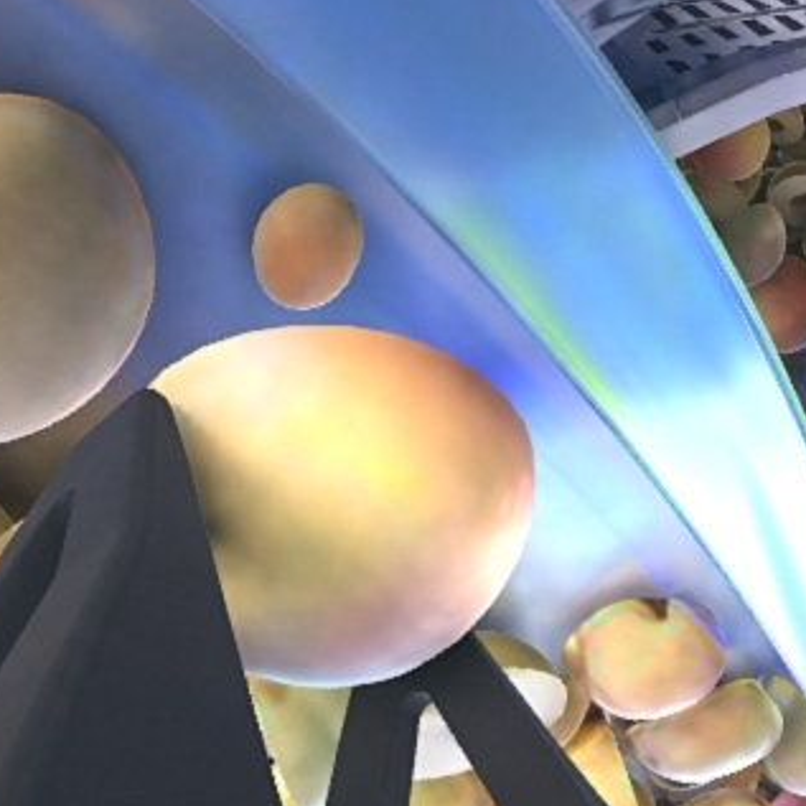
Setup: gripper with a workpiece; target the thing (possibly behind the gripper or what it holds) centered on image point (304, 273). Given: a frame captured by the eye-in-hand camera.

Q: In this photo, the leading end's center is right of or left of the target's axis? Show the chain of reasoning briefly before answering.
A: Leading end at [323, 489], target at [304, 273]
Gap along the axis ≈ 34.1 mm
Pushed straight on, it lands at [334, 327]
Its miss has a component of 34.5 px right
Scale that way ≈ 6.21 px/mm
Offset = 34.5 / 6.21 = 5.6 mm
So: right

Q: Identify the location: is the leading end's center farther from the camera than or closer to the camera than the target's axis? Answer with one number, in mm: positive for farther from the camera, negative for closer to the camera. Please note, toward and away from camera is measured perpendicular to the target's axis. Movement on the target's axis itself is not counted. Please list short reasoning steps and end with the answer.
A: Leading end at [323, 489], target at [304, 273]
Gap along the axis ≈ 34.1 mm
Pushed straight on, it lands at [334, 327]
Its miss has a component of 50.9 px farther from the camera
Scale that way ≈ 4.93 px/mm
Offset = 50.9 / 4.93 = 10.3 mm
So: 10.3

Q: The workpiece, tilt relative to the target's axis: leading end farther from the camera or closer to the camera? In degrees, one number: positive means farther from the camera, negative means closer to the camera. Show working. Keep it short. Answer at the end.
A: Leading end at [323, 489]
20 mm back along its center line: [320, 620]
If it were straight, that would be at [314, 622]
The difference has a component of 1.6 px closer to the camera
At about 4.02 px/mm, that's 1.6 / 4.02 = 0.4 mm
Its tail end leans asin(0.4 / 20) = 1° that way, so its leading end points farther from the camera
So: 1

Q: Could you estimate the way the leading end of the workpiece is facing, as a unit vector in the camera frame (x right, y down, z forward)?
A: [0.05, -0.71, 0.70]

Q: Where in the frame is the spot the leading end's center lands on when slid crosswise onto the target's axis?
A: [285, 433]
